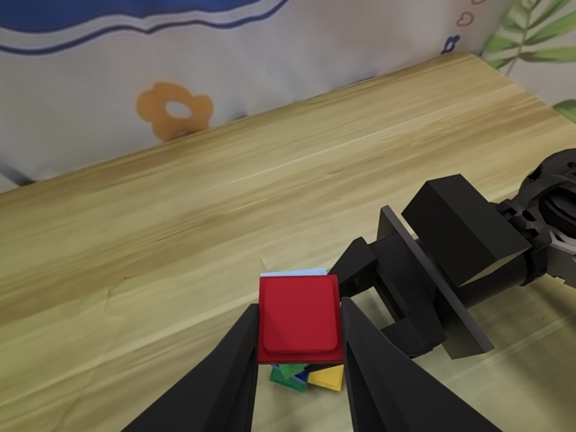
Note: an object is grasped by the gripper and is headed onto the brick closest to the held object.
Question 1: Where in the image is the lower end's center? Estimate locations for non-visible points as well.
(299, 320)
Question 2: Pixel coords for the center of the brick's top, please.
(295, 299)
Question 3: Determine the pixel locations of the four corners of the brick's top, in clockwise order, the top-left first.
(264, 274), (321, 268), (330, 328), (266, 334)
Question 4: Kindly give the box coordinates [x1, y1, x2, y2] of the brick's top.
[264, 268, 330, 334]
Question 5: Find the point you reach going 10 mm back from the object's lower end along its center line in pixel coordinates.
(299, 314)
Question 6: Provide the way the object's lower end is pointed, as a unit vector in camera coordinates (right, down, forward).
[0.03, 0.54, 0.84]
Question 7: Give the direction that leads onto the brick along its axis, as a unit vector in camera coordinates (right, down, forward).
[0.05, 0.55, 0.83]
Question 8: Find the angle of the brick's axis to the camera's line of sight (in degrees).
17°
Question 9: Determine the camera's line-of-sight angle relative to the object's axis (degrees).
13°
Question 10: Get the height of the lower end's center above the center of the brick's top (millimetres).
4 mm
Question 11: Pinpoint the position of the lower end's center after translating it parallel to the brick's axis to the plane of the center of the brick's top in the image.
(299, 323)
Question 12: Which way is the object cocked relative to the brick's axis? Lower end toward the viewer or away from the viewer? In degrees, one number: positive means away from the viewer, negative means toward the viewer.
0
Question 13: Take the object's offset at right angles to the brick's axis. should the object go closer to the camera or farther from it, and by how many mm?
farther from the camera, 10 mm
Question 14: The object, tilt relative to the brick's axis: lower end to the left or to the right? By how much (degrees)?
left, 1°
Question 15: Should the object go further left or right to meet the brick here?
left
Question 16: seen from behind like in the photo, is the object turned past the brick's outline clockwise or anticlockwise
clockwise
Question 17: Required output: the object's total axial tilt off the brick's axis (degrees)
1°
